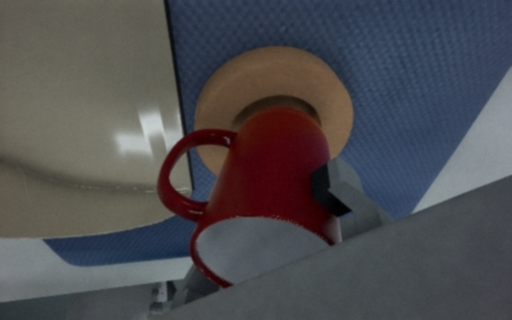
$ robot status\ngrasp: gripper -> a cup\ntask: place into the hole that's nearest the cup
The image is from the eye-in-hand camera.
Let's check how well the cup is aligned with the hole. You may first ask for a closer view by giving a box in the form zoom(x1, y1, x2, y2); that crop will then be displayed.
zoom(150, 50, 420, 320)
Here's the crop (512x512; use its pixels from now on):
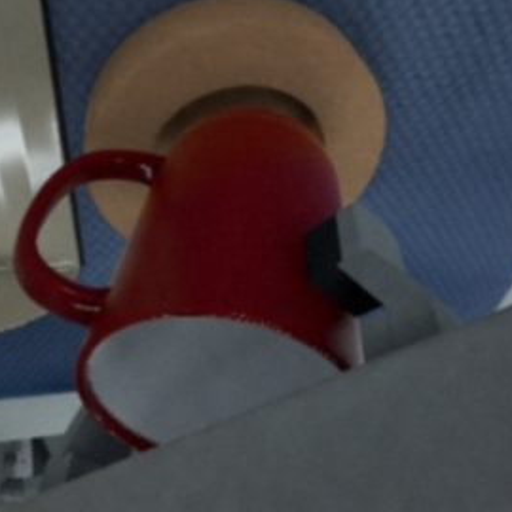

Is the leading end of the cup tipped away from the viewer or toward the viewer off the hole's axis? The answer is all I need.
Away

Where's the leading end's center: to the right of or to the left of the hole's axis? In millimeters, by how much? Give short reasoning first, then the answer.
Leading end at x=248, y=178, hole at x=237, y=165
Gap along the axis ≈ 8.6 mm
Pushed straight in, it lands at x=244, y=164
Its miss has a component of 7.3 px to the right
Scale that way ≈ 2.59 px/mm
Offset = 7.3 / 2.59 = 2.8 mm
=> 2.8 mm right

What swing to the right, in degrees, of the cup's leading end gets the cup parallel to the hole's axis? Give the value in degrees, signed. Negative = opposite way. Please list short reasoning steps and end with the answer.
Leading end at x=248, y=178
50 mm back along its center line: x=235, y=272
If it were straight, that would be at x=279, y=281
The difference has a component of 39.9 px to the left
At about 3.29 px/mm, that's 39.9 / 3.29 = 12.1 mm
Its back end leans asin(12.1 / 50) = 14° that way, so its leading end points to the right
=> -14

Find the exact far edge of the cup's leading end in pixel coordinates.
x=263, y=238

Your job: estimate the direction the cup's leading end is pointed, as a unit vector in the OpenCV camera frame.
[0.15, -0.62, 0.77]
